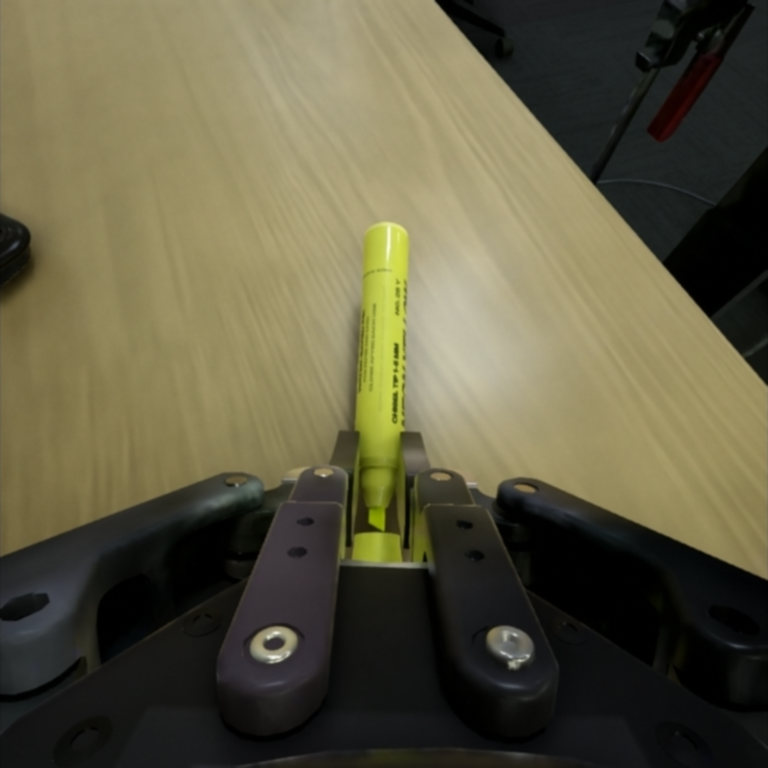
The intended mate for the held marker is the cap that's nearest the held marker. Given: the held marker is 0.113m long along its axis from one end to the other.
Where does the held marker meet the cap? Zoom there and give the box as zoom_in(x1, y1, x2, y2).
zoom_in(300, 440, 430, 570)
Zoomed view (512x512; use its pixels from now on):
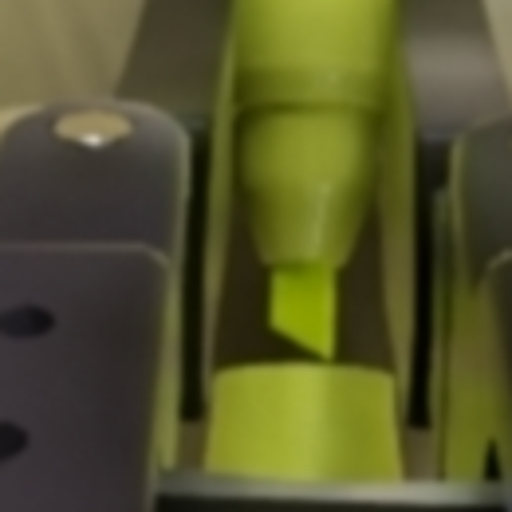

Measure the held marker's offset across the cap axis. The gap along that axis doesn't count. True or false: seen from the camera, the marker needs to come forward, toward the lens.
False

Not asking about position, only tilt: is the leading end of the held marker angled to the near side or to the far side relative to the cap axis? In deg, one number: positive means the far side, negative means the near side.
7

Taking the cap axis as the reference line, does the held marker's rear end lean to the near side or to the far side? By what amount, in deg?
7° to the near side

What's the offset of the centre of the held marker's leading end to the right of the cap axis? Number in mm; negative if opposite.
0.7

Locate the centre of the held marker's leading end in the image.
[312, 359]

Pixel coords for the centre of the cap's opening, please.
[303, 378]

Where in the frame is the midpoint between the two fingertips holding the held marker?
[307, 90]

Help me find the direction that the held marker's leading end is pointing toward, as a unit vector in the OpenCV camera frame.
[-0.03, 0.94, -0.33]

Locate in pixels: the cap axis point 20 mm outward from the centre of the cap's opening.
[307, 140]

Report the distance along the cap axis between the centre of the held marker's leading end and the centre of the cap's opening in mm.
0.8 mm

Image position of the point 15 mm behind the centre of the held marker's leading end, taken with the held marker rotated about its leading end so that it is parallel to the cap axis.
[314, 174]
